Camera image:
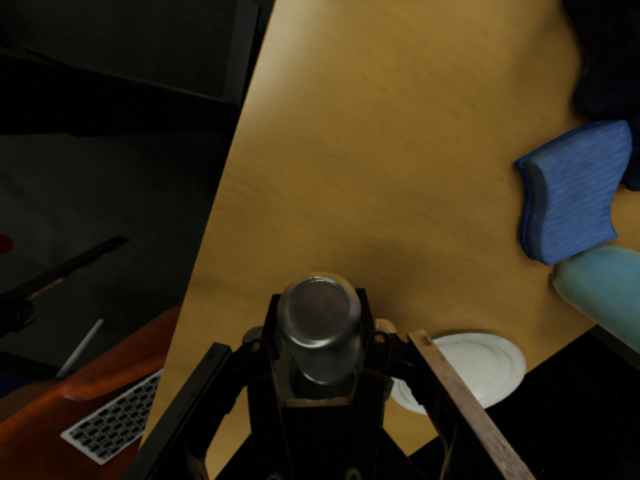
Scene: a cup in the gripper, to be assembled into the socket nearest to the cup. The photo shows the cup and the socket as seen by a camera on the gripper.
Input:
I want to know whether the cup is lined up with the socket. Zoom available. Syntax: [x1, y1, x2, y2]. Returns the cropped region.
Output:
[220, 200, 440, 420]
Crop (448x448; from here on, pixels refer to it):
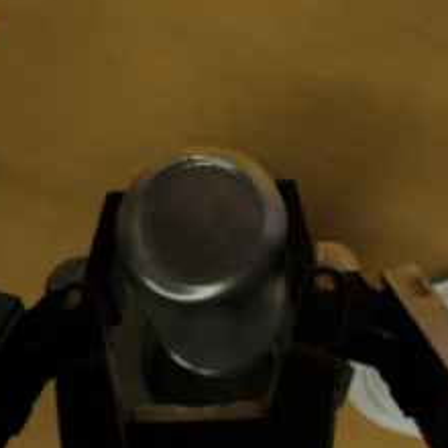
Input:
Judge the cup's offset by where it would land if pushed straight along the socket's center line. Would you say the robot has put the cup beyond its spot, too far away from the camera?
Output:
Yes
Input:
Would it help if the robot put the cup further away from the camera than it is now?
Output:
No
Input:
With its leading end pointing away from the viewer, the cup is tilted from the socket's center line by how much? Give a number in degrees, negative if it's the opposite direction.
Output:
6
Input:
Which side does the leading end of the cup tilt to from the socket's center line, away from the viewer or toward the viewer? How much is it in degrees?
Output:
away, 6°
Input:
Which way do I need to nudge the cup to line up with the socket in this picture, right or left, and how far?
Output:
Left, 8.6 mm
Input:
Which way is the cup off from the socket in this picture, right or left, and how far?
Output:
Right, 8.6 mm
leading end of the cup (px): [217, 299]
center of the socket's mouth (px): [207, 346]
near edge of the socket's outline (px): [224, 427]
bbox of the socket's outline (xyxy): [139, 278, 276, 429]
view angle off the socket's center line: 19°
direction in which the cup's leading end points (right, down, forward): [0.09, 0.66, 0.75]
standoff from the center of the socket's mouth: 1.43 cm
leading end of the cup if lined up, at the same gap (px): [204, 333]
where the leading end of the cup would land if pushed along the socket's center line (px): [219, 313]
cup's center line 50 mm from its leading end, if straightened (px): [205, 241]
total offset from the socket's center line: 1.47 cm
